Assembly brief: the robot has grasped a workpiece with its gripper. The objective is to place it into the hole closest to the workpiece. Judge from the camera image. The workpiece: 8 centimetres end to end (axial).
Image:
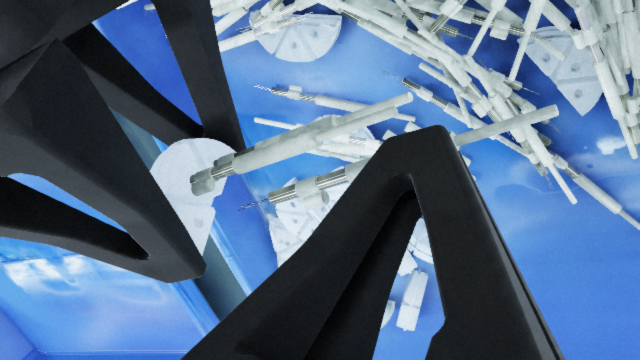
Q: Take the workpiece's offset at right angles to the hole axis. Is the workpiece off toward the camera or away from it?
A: toward
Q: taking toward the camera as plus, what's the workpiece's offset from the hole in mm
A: +1.6 mm
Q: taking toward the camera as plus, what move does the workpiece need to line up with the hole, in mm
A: -1.6 mm
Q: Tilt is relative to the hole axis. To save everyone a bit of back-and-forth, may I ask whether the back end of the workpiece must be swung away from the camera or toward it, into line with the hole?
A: Toward
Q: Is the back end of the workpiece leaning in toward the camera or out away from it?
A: away
